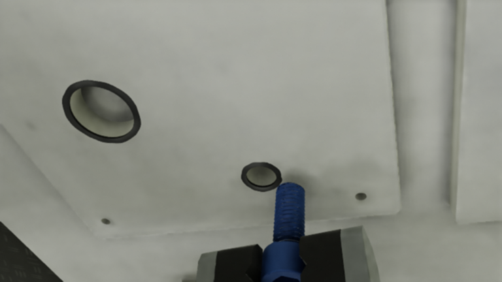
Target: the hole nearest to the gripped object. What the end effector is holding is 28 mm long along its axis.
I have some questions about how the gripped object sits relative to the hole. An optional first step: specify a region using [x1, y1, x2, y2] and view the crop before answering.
[220, 102, 400, 282]
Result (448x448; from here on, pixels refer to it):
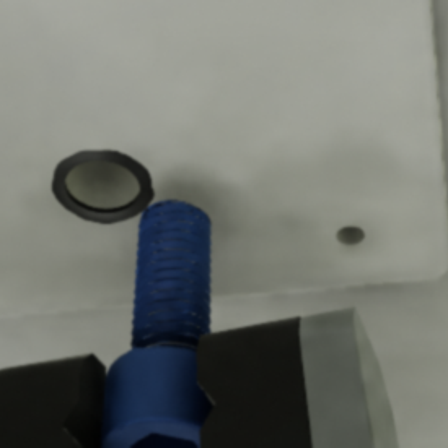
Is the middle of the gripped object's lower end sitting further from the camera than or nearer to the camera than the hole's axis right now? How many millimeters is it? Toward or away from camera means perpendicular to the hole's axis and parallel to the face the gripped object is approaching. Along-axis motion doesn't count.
nearer, 3 mm
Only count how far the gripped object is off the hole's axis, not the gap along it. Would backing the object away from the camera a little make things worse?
No
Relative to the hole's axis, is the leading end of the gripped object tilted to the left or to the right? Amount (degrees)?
left, 1.0°
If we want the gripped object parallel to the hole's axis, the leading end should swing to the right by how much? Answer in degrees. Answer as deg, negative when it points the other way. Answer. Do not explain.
1.0
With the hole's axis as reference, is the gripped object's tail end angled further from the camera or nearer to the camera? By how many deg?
further, 3.6°
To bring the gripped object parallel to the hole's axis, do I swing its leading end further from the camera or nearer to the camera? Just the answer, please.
further
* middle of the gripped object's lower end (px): [175, 220]
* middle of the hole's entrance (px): [102, 187]
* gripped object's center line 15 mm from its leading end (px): [171, 334]
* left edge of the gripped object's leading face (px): [139, 217]
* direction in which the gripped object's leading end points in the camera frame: [0.10, -0.70, 0.70]
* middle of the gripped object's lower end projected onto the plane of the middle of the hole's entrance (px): [177, 178]
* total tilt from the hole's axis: 3.7°
